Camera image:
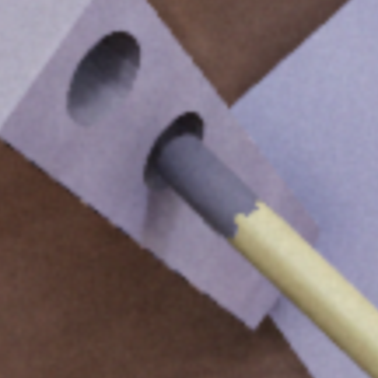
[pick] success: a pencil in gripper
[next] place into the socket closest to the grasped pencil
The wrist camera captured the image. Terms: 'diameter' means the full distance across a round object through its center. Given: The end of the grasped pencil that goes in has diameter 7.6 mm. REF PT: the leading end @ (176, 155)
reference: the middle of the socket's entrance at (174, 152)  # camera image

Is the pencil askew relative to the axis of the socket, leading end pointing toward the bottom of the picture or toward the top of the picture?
up
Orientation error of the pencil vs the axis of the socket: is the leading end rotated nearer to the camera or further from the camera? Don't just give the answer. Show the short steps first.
If it were straight, the pencil would be seen about 65° from end-on
It's seen about 56° from end-on
Its back end leans 65 - 56 = 9° nearer to the camera, so its leading end points further from the camera
Answer: further
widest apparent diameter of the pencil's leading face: 54 px
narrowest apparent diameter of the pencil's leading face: 34 px
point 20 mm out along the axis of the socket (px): (295, 245)
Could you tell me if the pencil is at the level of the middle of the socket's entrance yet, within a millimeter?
yes
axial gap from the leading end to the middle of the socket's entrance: 0.6 mm
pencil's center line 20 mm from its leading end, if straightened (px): (297, 248)
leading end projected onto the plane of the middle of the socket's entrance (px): (172, 152)
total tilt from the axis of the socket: 11°
